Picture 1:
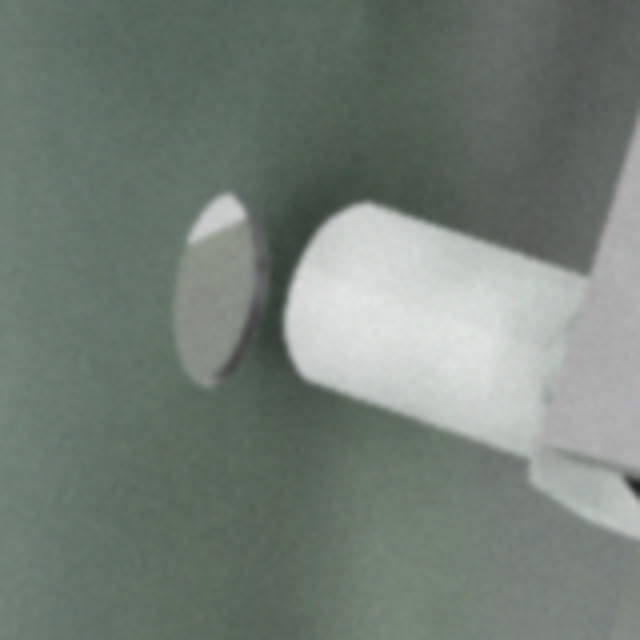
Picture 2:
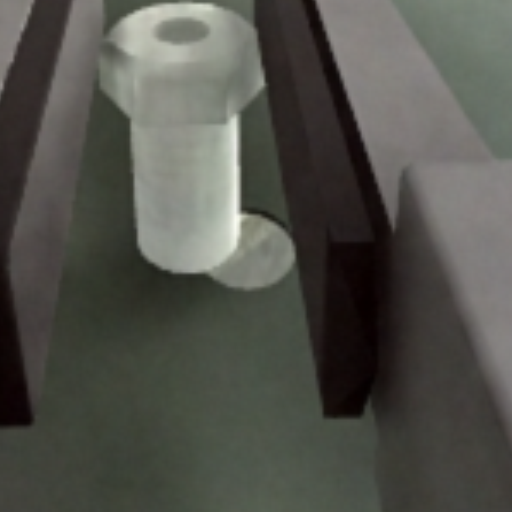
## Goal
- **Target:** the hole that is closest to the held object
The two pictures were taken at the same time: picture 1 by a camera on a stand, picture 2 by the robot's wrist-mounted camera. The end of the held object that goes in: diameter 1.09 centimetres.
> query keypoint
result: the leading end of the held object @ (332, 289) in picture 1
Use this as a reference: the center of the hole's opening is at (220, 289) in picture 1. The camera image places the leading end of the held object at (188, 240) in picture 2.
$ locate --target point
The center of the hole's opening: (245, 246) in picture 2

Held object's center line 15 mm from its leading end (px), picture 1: (548, 364)
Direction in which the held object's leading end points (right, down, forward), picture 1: [-0.81, -0.30, 0.50]
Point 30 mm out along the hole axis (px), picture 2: (248, 24)
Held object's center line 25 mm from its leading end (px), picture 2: (181, 30)
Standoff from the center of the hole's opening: 3.7 mm
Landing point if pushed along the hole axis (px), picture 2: (189, 264)
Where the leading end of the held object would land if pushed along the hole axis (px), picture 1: (276, 280)

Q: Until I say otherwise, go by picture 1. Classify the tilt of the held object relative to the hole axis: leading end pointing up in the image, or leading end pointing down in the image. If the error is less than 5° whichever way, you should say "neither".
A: Up

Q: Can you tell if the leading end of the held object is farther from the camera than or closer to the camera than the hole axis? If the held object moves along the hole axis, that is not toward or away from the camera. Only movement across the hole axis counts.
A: Farther

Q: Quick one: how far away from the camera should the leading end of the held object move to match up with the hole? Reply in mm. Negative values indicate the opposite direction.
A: -6.7

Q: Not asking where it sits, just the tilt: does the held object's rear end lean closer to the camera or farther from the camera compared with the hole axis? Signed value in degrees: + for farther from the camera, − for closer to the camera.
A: -2

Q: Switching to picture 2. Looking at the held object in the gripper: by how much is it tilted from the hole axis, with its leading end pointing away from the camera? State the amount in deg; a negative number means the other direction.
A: -9
